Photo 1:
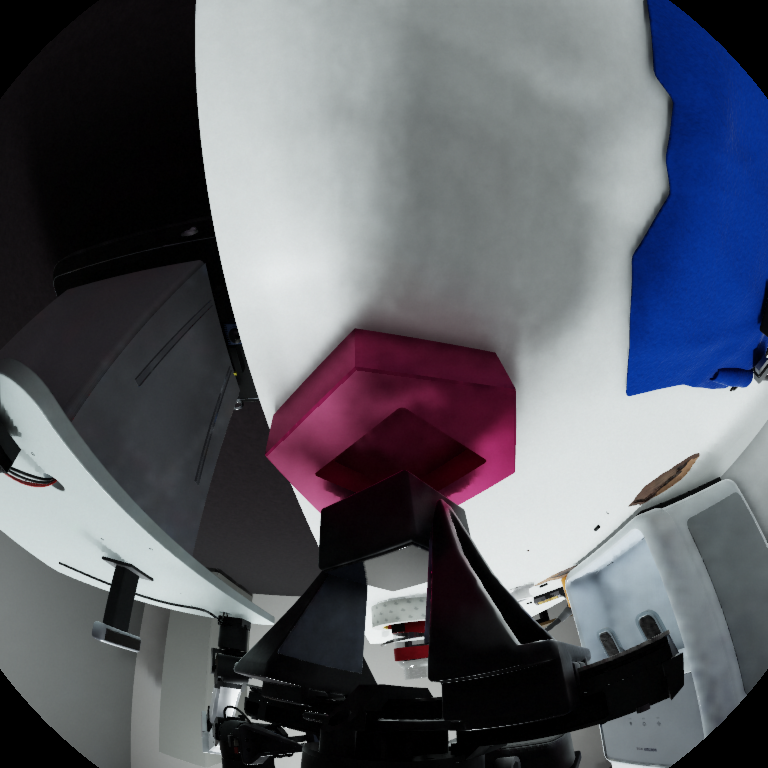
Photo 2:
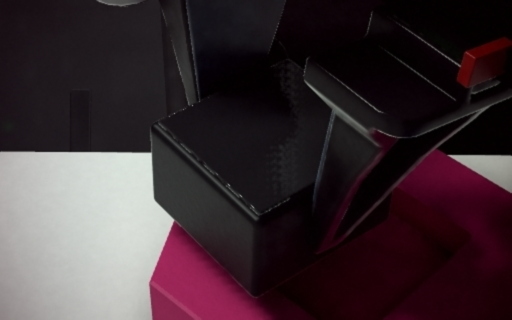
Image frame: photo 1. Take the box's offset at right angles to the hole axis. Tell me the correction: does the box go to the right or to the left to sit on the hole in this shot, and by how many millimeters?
To the right, 5.5 millimeters

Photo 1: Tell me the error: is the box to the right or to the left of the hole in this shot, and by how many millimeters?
To the left, 5.5 millimeters

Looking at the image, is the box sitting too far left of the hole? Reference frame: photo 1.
Yes

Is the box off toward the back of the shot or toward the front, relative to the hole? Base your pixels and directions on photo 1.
Toward the back

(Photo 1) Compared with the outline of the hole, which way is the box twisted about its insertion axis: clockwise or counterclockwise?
It's twisted clockwise.

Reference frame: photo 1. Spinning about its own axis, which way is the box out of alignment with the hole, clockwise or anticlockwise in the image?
It's out clockwise.

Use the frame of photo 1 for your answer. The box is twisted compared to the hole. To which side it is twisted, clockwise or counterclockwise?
Clockwise
